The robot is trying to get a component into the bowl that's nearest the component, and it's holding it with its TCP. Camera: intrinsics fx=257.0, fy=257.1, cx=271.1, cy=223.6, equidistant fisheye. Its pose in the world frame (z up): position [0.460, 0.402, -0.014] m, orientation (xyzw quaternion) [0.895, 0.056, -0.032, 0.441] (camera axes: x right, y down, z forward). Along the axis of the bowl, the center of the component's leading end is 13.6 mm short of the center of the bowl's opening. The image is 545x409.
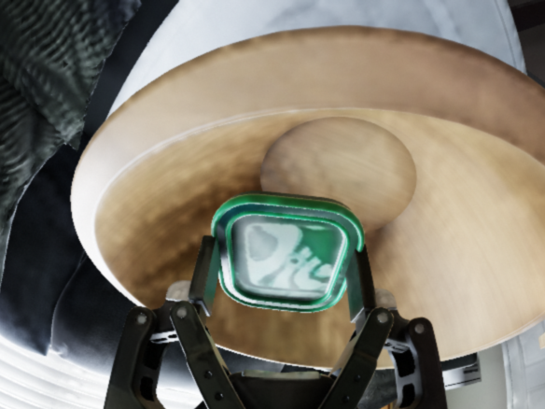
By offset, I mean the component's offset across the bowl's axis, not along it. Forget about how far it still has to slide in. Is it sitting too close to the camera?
Yes
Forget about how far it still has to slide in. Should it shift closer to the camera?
No
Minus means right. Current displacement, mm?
29 mm
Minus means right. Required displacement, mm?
-29 mm
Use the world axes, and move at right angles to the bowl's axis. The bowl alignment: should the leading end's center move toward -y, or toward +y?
-y
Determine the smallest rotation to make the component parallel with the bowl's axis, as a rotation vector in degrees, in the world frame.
[11, 1, 0]
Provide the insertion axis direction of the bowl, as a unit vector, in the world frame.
[0.00, 0.00, -1.00]
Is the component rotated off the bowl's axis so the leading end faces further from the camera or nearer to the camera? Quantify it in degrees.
Further, 12 degrees
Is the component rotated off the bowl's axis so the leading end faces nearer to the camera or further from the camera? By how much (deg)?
Further, 12 degrees
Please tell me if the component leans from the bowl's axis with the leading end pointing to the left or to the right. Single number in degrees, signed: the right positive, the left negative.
-1
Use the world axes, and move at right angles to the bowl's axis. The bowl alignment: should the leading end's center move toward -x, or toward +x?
+x
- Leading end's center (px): [285, 257]
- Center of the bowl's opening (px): [330, 266]
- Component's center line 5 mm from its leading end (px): [284, 263]
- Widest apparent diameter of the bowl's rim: 347 px
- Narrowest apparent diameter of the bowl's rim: 223 px
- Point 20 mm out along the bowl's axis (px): [331, 292]
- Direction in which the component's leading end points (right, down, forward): [0.11, -0.65, 0.75]
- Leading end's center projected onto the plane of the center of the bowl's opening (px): [286, 237]
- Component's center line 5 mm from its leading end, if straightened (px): [284, 264]
